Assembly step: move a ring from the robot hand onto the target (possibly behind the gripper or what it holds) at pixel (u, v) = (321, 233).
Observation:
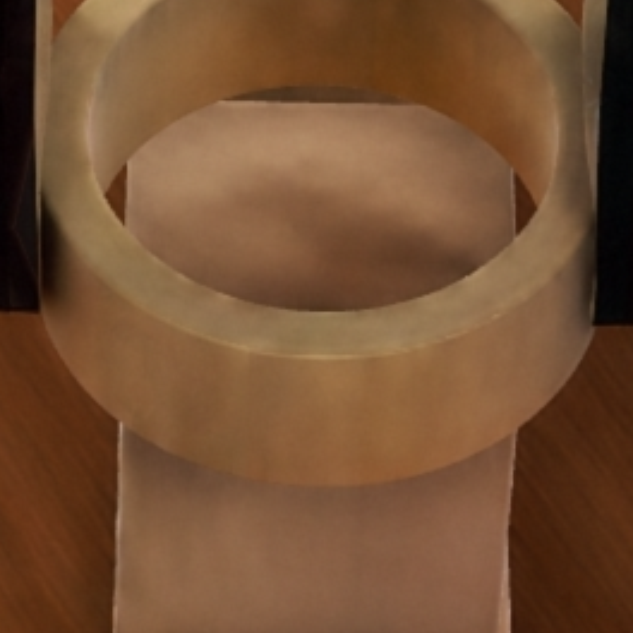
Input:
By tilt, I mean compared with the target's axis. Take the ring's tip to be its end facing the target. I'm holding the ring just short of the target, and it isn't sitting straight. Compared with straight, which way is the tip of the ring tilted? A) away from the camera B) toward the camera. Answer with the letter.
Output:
A

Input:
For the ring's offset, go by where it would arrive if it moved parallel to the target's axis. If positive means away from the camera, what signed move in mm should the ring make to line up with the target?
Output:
+9 mm
